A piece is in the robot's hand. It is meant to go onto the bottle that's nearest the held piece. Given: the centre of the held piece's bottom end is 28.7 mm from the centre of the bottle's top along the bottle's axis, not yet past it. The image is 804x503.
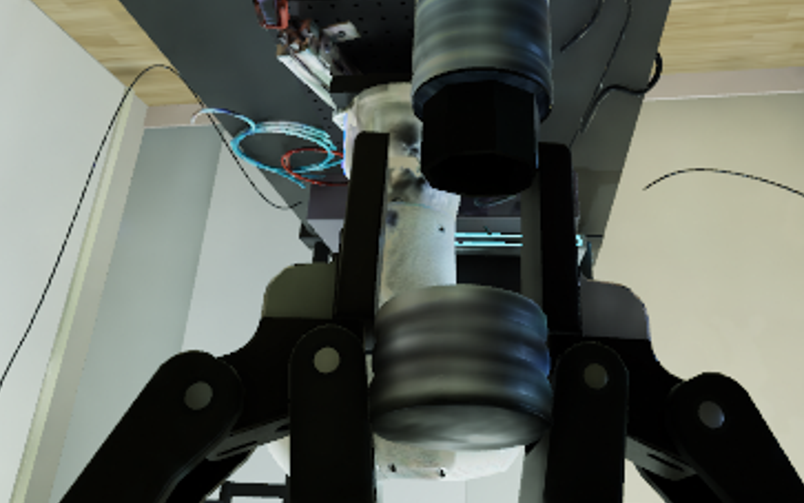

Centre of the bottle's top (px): [481, 175]
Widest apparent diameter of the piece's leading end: 172 px
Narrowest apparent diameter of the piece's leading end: 66 px
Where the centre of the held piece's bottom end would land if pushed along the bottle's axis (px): [463, 167]
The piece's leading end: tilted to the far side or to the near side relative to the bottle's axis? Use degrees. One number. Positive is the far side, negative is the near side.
9
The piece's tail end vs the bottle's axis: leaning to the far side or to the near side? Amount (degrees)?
9° to the near side
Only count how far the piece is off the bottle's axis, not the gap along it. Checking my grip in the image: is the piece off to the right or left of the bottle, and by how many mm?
Left, 3 mm
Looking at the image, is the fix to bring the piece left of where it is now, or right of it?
The fix is to bring it right.
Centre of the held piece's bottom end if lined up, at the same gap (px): [480, 324]
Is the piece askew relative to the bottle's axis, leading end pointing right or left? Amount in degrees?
1° left
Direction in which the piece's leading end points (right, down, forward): [0.02, -0.80, 0.61]
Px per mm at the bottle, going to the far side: 2.0
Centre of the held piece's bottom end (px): [460, 319]
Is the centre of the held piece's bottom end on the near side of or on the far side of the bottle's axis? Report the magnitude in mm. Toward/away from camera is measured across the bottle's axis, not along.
4 mm to the near side
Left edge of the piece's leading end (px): [375, 318]
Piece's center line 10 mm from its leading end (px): [460, 377]
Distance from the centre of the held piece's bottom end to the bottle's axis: 5 mm
